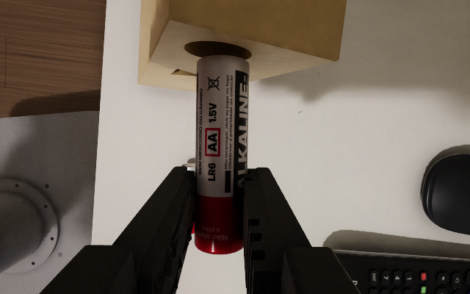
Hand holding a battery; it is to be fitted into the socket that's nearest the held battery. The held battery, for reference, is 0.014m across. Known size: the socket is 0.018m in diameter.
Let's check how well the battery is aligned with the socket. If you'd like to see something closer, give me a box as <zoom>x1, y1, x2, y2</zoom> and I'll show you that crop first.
<zoom>110, 0, 350, 240</zoom>
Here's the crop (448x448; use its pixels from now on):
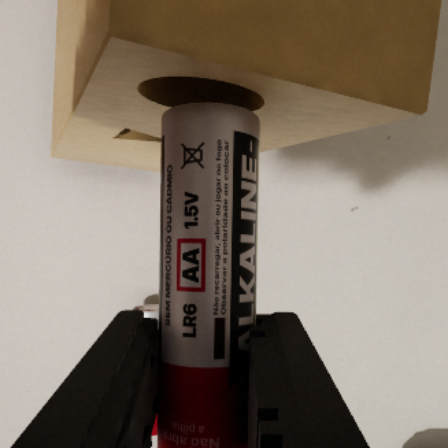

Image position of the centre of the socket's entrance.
(201, 97)

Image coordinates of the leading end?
(211, 116)

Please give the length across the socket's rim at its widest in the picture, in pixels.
127

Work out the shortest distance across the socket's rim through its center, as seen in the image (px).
35

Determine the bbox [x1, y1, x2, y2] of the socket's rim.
[137, 76, 264, 114]

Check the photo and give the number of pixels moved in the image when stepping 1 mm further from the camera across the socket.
1.9

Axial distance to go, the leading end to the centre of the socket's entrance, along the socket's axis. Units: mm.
2.4 mm

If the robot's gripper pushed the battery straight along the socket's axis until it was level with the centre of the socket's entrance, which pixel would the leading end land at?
(212, 98)

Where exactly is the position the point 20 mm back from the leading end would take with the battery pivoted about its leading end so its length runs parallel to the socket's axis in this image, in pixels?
(199, 255)

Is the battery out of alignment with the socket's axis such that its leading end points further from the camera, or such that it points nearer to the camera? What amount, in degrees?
5 deg further

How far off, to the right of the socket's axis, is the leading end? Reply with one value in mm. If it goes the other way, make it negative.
1.5

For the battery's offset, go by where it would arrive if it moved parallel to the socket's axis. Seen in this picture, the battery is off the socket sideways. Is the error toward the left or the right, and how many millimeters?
Toward the right, 1.5 mm

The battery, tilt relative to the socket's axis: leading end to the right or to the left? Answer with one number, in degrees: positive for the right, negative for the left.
-4

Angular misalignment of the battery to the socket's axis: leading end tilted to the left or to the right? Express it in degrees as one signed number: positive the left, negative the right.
4

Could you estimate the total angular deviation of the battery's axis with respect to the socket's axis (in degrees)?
6
